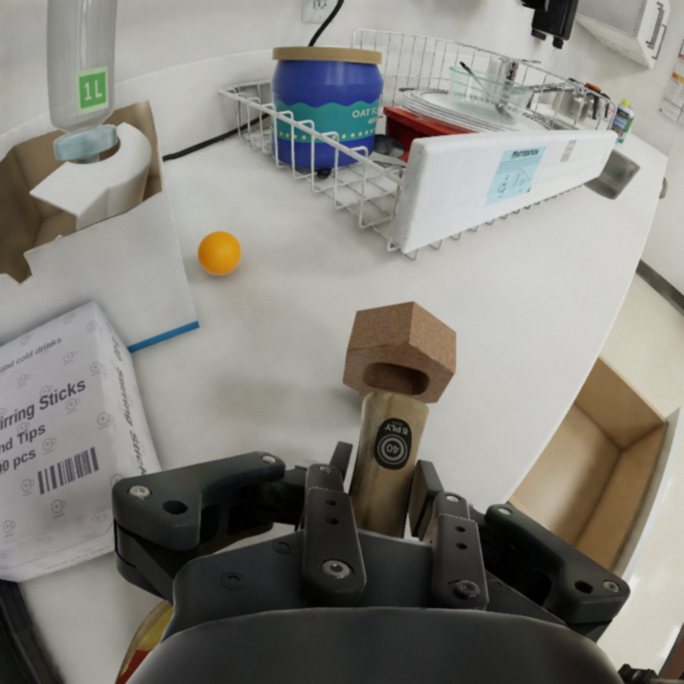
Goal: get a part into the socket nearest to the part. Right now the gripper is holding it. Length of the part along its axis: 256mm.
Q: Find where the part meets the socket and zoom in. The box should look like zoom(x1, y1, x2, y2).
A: zoom(200, 320, 490, 610)
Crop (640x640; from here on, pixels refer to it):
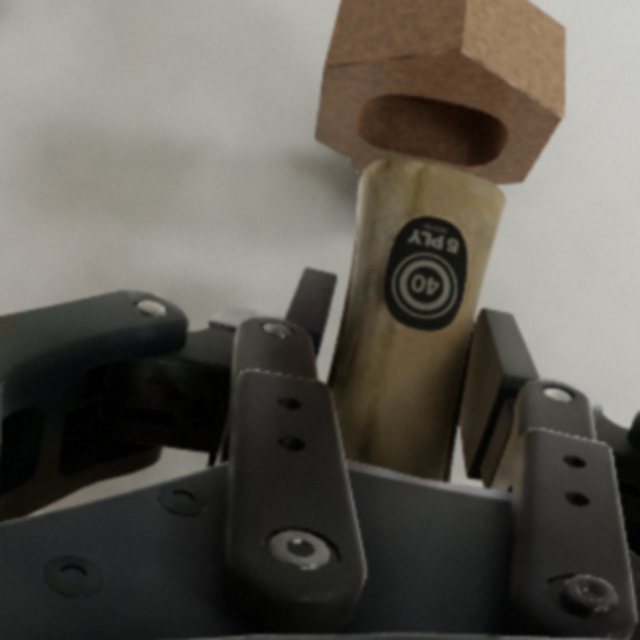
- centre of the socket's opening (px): (432, 130)
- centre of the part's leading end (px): (433, 191)
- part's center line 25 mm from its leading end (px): (414, 284)
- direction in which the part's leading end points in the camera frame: [0.25, -0.67, 0.69]
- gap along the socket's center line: 13.5 mm
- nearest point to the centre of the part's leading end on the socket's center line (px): (424, 180)
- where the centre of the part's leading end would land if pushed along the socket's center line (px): (440, 142)
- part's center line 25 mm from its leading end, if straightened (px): (417, 291)

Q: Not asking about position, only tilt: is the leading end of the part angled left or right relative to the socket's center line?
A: right

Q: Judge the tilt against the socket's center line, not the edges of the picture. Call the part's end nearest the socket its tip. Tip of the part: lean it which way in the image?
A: Left

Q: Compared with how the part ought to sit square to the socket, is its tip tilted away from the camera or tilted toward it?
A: Away from the camera

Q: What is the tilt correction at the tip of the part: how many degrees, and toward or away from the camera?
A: 8° toward the camera

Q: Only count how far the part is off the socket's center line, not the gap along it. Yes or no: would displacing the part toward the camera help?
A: Yes

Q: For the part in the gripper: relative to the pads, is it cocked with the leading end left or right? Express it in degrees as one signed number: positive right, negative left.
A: 1
